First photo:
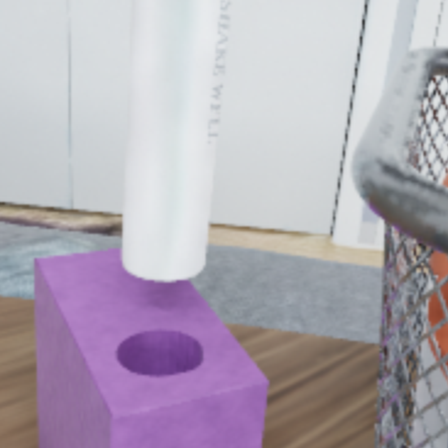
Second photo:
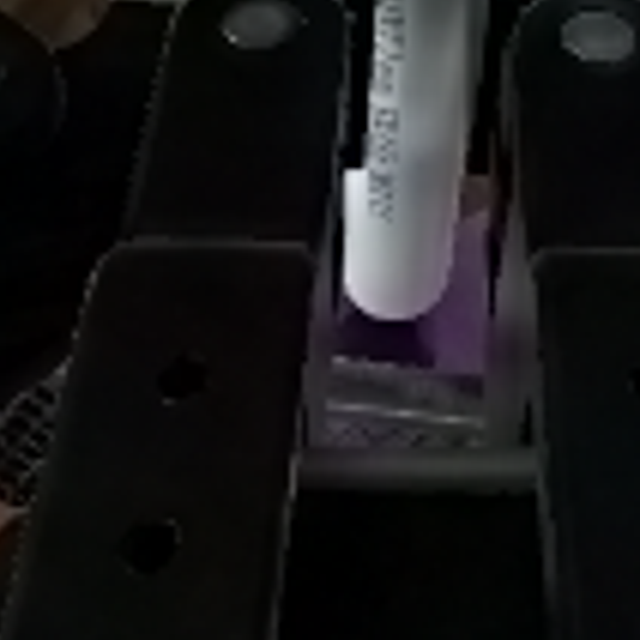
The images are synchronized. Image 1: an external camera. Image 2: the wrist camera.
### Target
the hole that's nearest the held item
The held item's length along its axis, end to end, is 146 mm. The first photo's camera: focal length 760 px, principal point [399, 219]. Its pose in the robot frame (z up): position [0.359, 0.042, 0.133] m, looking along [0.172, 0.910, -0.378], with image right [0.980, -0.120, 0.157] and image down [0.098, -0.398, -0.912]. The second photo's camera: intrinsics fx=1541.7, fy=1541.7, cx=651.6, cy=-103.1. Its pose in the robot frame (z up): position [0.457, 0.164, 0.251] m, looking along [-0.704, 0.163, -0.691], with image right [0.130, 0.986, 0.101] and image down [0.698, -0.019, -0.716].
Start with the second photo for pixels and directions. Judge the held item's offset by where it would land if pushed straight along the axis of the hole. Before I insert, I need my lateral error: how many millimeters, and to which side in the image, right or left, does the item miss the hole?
1.6 mm, right

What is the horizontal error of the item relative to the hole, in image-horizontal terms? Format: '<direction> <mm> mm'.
right 1.6 mm

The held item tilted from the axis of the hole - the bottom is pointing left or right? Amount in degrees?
3° left

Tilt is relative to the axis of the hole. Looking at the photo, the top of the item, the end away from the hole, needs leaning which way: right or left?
left

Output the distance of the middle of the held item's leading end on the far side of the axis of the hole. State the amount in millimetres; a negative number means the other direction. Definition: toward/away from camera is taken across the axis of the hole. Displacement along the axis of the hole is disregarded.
0.5

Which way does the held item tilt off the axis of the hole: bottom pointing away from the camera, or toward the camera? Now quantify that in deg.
1° away

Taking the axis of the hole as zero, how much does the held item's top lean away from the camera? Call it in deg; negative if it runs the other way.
-1
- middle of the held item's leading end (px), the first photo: [163, 266]
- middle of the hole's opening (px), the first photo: [161, 352]
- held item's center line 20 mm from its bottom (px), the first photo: [171, 155]
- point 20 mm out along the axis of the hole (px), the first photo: [166, 252]
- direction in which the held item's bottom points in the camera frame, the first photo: [-0.16, 0.93, 0.33]
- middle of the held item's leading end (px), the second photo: [396, 277]
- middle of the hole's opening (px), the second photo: [386, 345]
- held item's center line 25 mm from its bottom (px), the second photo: [404, 167]
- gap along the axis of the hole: 16.5 mm
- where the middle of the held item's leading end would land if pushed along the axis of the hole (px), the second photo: [397, 341]
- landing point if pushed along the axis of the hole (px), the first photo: [160, 347]
